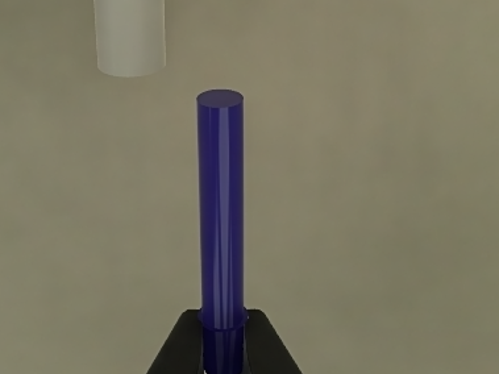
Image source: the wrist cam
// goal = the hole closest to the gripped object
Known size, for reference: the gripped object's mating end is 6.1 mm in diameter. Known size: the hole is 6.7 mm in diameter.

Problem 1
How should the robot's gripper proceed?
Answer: Move the gripped object 10.8 mm left and 2.1 mm to the near side. Then guide it straight in.

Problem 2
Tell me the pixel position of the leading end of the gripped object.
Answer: (219, 98)

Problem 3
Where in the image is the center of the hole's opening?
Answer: (131, 64)

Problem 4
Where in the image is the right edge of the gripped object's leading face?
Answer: (243, 97)

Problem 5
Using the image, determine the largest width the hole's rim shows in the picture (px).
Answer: 56 px

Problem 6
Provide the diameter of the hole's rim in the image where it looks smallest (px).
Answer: 20 px

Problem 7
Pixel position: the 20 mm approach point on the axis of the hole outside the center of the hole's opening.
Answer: (140, 204)

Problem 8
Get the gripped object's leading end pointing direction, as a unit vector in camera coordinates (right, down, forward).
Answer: [-0.02, -0.94, -0.34]

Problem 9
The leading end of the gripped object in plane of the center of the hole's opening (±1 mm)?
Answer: no

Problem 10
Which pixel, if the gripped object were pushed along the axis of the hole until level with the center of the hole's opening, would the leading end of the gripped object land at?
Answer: (220, 56)

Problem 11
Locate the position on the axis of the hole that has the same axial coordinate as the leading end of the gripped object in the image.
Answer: (134, 107)
